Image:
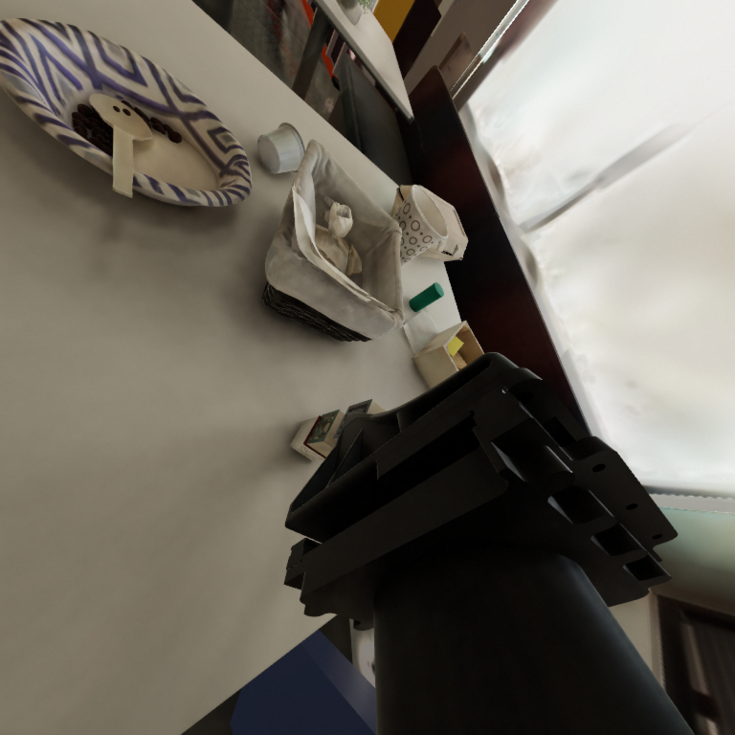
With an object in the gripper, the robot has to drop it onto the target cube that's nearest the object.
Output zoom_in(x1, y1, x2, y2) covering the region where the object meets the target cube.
zoom_in(290, 390, 390, 490)
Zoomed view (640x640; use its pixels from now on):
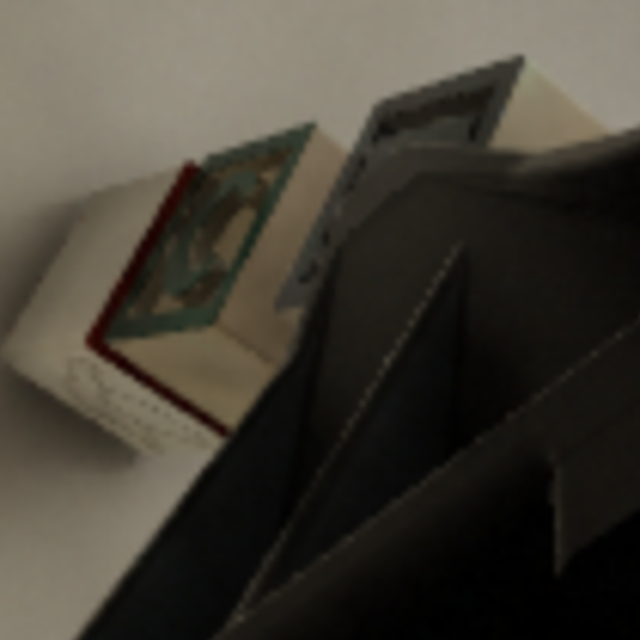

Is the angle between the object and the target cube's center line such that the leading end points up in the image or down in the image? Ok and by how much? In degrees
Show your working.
Leading end at [416, 270]
10 mm back along its center line: [463, 259]
If it were straight, that would be at [465, 261]
The difference has a component of 2.2 px up in the image
At about 8.74 px/mm, that's 2.2 / 8.74 = 0.3 mm
Its back end leans asin(0.3 / 10) = 2° that way, so its leading end points down in the image
Answer: Down, 2°

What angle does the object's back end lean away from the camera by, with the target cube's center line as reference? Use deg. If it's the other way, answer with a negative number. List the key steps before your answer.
If it were straight, the object would be seen about 37° from end-on
It's seen about 35° from end-on
Its back end leans 37 - 35 = 2° toward the camera, so its leading end points away from the camera
Answer: -2

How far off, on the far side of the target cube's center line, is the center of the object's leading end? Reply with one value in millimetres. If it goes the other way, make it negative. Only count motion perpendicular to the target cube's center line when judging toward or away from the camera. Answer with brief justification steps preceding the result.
Leading end at [416, 270], target cube at [353, 283]
Gap along the axis ≈ 10.4 mm
Pushed straight on, it lands at [368, 278]
Its miss has a component of 15.3 px away from the camera
Scale that way ≈ 6.41 px/mm
Offset = 15.3 / 6.41 = 2.4 mm
Answer: 2.4

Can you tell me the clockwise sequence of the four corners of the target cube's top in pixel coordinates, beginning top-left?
[316, 118], [477, 246], [392, 455], [208, 325]

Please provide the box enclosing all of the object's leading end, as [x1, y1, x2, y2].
[269, 101, 541, 448]

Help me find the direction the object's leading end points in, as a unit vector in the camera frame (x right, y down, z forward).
[-0.61, 0.33, 0.72]

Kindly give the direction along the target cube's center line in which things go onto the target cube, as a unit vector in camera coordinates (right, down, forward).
[-0.63, 0.31, 0.71]

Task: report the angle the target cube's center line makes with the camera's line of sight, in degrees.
34°

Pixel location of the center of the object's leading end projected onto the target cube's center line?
[401, 275]
